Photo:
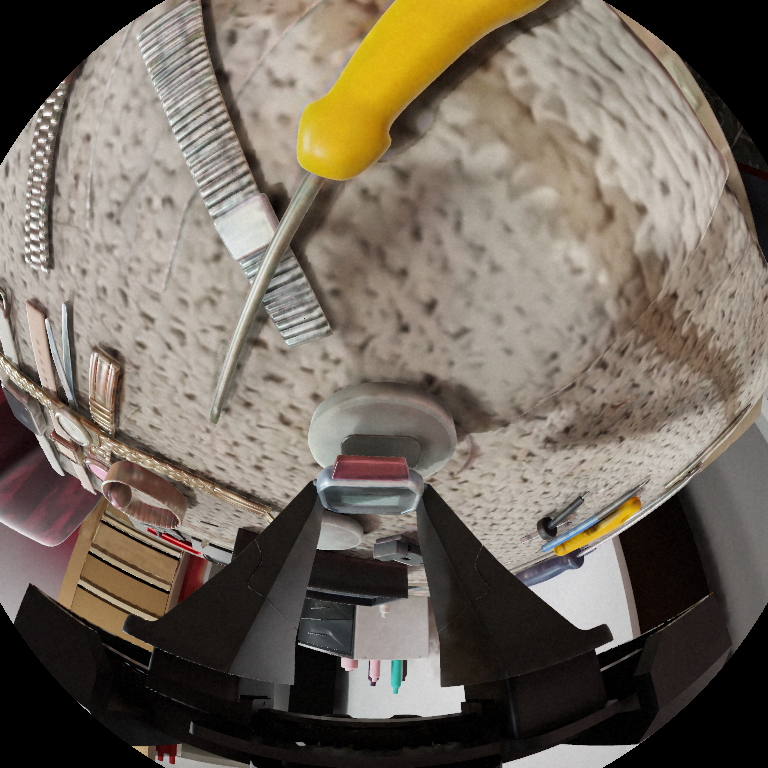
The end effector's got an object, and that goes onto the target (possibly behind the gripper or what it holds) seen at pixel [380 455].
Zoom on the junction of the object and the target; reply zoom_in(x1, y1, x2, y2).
zoom_in(250, 380, 450, 580)
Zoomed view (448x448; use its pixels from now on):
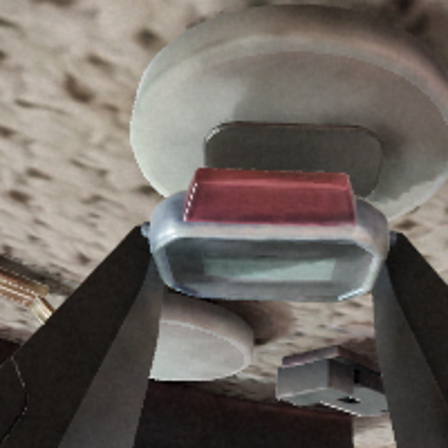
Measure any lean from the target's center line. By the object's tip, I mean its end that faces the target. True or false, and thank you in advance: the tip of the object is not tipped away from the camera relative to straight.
True
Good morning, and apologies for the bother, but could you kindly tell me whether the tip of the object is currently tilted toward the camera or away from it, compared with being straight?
Toward
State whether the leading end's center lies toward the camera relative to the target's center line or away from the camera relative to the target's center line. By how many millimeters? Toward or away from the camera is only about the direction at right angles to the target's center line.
Toward, 1 mm
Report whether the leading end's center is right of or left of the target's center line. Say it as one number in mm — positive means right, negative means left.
-4
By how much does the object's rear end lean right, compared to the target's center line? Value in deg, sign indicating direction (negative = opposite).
0
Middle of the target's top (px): [292, 169]
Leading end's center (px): [269, 229]
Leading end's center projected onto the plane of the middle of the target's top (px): [271, 166]
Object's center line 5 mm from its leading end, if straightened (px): [268, 257]
